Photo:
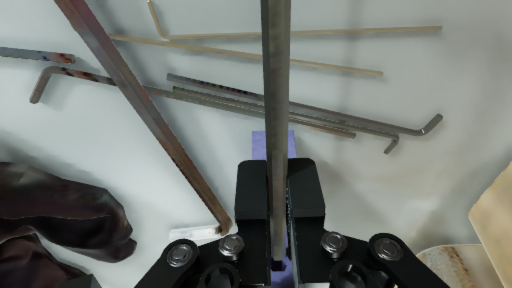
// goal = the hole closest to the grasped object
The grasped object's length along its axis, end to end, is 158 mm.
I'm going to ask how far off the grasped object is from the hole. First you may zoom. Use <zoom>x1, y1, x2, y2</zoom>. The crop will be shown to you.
<zoom>220, 188, 320, 288</zoom>
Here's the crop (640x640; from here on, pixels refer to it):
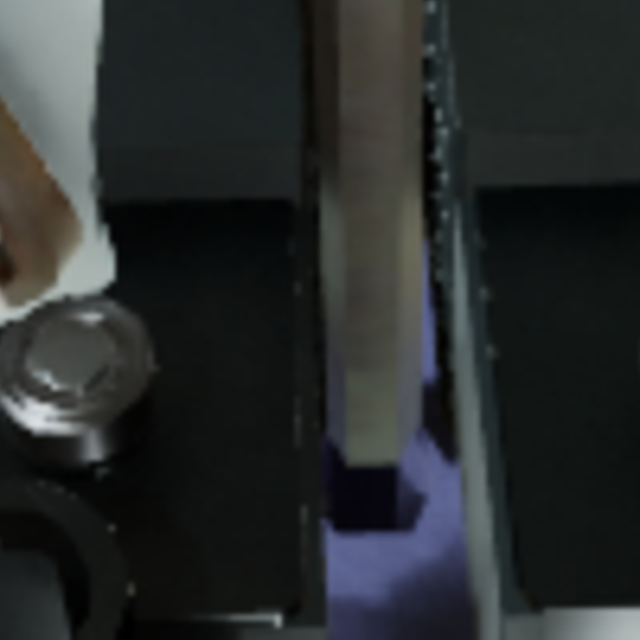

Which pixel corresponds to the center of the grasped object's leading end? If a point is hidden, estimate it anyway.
(370, 428)

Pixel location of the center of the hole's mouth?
(370, 464)

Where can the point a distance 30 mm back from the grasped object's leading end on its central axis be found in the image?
(366, 49)

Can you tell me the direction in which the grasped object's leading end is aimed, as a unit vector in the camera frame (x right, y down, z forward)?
[0.05, 0.77, 0.63]

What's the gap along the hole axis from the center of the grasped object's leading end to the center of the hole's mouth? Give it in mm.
4.3 mm

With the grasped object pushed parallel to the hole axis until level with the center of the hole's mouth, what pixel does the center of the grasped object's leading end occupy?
(369, 463)

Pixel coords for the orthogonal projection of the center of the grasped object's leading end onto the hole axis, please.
(372, 429)

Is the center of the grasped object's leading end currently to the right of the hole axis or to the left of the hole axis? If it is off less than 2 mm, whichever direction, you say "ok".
ok

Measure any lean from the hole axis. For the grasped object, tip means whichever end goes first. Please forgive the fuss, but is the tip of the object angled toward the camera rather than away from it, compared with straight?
Yes

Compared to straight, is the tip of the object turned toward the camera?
Yes

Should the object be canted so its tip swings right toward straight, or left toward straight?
Left

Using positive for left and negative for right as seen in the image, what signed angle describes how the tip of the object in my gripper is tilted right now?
-2°

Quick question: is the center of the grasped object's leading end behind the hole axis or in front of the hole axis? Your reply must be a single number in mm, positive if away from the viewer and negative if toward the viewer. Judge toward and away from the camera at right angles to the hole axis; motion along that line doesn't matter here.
0.0

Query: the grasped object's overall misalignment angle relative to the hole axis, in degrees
7°
